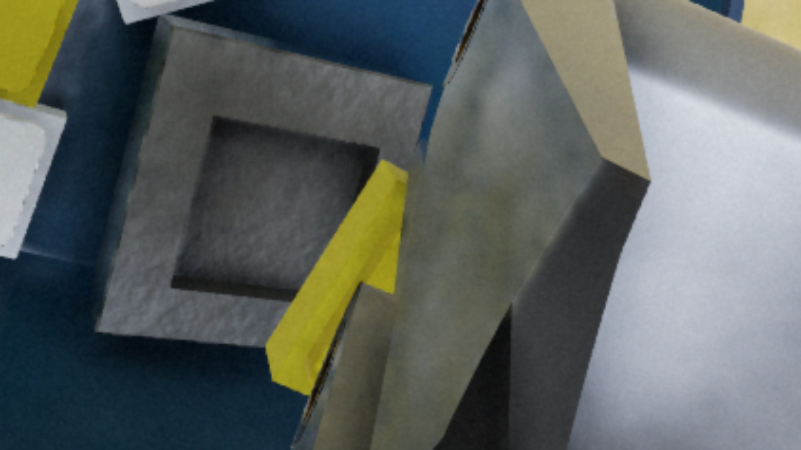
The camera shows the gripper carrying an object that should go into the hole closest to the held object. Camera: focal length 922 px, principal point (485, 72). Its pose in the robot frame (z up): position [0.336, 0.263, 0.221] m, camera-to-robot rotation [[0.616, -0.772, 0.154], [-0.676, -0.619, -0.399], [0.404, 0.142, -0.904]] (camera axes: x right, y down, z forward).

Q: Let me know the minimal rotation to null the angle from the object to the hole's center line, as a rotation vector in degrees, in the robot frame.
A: [1, 6, 0]

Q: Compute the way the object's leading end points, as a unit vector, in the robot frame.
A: [0.11, -0.02, -0.99]

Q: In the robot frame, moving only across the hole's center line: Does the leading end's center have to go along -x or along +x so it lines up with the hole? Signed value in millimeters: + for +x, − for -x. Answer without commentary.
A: -9.3

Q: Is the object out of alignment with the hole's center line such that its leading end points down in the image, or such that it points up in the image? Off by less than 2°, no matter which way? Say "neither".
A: Up

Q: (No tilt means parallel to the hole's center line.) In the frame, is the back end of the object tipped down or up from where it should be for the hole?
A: down

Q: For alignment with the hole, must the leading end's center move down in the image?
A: Yes

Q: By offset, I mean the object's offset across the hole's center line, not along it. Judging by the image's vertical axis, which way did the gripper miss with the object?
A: Up

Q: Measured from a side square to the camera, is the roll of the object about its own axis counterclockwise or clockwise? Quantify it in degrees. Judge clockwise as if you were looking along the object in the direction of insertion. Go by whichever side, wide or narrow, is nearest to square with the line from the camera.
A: Counterclockwise, 31°

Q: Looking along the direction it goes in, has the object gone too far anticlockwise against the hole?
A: No

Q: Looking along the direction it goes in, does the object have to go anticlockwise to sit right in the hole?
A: Yes
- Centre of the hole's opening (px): (279, 215)
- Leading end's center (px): (413, 295)
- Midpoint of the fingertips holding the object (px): (430, 317)
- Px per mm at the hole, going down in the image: 4.6
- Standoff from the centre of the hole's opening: 67.7 mm
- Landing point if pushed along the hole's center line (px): (307, 180)
